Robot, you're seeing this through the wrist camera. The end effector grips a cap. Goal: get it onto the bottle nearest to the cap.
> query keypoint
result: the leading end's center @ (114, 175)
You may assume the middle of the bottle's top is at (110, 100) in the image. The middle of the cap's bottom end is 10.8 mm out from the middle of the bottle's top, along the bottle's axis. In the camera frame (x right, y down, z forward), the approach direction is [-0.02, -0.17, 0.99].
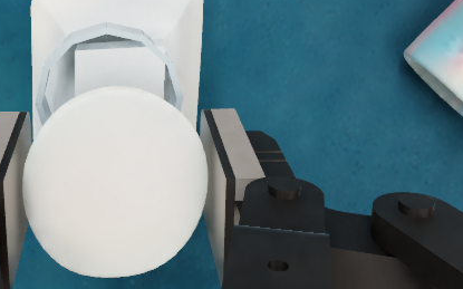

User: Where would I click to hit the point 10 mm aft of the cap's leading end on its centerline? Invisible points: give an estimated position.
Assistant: (114, 184)

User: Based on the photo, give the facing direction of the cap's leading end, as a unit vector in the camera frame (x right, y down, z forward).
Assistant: [0.00, -0.03, 1.00]

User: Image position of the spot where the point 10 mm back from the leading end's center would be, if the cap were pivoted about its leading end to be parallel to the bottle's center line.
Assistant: (115, 191)

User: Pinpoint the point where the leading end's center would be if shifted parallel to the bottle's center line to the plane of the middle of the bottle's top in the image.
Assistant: (113, 160)

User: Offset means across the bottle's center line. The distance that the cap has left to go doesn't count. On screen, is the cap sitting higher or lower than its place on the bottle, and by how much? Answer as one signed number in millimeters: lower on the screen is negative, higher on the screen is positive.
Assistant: -13.6 mm

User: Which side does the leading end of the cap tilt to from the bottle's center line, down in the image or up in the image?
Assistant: Down

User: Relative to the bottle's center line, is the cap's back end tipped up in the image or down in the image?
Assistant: Up

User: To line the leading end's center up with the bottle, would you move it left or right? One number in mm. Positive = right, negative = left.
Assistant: -0.7

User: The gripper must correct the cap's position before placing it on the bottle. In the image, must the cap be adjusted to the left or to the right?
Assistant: To the left
